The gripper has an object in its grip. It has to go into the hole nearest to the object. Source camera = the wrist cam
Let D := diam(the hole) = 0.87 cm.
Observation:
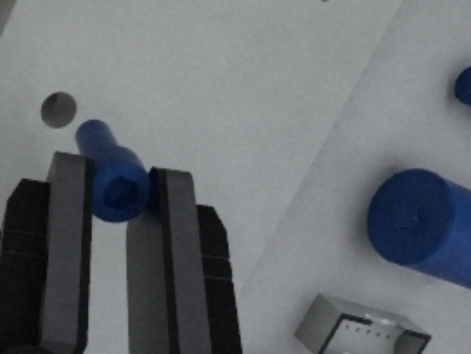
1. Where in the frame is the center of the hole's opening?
(59, 110)
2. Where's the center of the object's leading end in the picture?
(92, 135)
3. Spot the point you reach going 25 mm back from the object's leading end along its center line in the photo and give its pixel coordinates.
(117, 189)
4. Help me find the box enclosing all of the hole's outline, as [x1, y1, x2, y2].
[41, 92, 76, 128]
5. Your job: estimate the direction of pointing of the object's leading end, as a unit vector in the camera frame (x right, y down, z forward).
[-0.23, -0.43, 0.87]
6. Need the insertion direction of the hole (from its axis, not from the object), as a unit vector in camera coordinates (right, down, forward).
[-0.43, -0.40, 0.81]
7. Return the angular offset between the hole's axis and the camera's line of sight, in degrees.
28.5 deg
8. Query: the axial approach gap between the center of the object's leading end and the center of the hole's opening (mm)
22.7 mm
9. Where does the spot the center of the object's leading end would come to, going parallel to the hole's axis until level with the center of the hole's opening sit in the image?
(55, 100)
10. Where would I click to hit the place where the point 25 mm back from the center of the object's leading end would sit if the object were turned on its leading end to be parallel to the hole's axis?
(145, 185)
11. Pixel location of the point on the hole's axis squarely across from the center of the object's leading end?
(96, 146)
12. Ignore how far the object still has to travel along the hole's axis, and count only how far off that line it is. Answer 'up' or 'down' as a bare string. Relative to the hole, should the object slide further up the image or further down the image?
down
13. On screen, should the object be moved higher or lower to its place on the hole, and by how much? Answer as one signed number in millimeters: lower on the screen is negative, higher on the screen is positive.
-2.6 mm
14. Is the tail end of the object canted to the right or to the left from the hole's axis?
left
